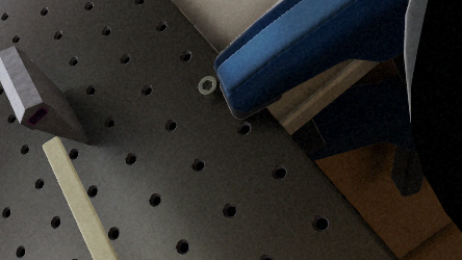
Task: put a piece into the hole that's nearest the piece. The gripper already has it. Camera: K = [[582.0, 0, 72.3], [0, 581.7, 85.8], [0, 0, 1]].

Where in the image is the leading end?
(50, 142)
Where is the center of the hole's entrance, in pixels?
(37, 116)
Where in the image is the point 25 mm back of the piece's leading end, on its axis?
(71, 185)
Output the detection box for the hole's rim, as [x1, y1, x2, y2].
[27, 107, 48, 124]
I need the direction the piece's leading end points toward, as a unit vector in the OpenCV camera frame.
[-0.35, -0.63, 0.69]
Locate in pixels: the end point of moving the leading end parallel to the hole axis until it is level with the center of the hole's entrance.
(34, 109)
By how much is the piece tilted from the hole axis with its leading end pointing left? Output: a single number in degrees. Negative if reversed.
-1
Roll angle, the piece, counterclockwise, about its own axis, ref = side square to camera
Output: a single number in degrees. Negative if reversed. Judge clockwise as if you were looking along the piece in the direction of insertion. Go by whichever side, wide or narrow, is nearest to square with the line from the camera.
11
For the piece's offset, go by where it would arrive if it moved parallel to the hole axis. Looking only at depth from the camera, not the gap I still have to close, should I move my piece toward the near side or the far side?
Toward the far side.
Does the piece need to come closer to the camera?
No.
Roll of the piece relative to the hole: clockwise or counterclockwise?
Clockwise
